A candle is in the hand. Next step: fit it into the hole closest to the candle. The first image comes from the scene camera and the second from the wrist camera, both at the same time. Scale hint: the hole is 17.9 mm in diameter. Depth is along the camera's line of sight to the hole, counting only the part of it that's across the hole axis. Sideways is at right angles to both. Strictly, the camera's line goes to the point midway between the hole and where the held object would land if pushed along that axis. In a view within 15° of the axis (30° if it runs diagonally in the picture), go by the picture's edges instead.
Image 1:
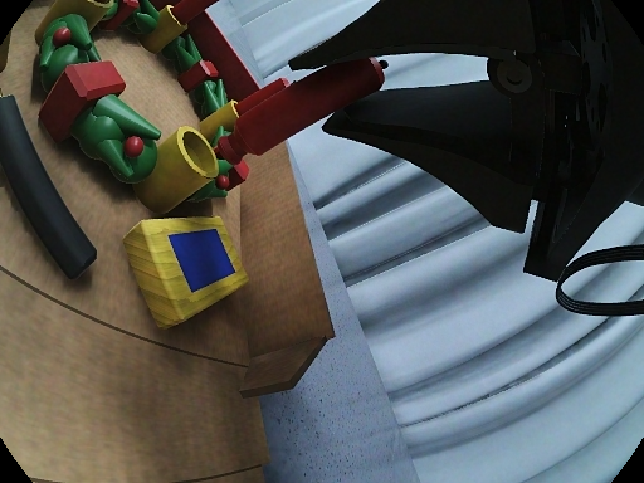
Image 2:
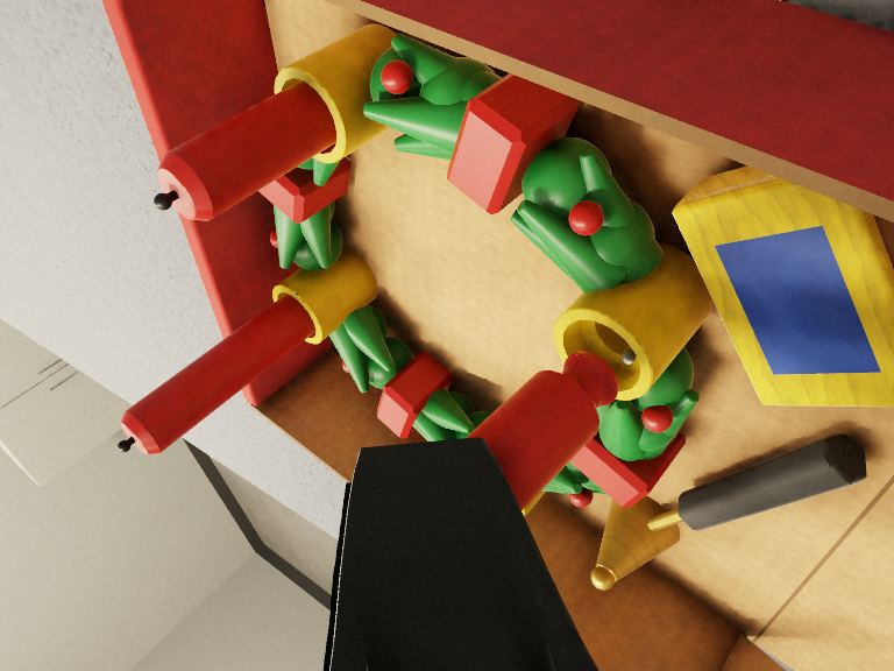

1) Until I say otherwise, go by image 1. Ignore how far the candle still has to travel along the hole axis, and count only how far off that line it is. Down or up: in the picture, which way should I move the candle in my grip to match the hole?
up

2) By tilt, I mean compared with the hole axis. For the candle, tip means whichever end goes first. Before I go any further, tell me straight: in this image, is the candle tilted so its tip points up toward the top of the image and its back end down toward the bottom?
No

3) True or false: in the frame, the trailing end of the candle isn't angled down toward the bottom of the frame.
True

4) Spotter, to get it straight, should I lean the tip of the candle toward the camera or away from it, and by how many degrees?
Away from the camera, 3.2°

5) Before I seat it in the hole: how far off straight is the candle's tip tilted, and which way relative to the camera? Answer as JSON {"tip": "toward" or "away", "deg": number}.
{"tip": "toward", "deg": 3.2}

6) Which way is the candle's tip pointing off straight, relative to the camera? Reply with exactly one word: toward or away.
toward
